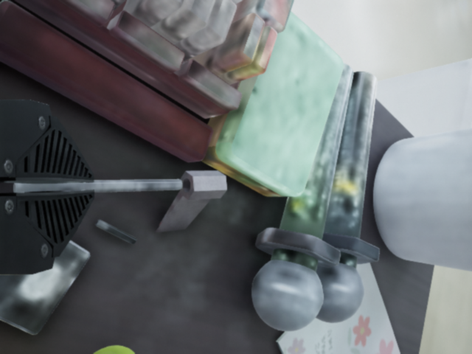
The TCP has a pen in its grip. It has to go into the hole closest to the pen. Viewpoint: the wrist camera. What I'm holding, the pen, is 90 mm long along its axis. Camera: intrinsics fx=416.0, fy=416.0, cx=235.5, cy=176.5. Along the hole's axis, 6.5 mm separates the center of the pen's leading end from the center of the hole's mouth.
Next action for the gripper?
Move the pen 3.1 mm farther from the camera. Then guide it straight in.
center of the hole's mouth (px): (186, 185)
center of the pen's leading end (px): (180, 184)
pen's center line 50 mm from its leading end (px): (98, 186)
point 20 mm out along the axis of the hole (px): (157, 186)
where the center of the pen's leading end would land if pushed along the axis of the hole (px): (189, 184)
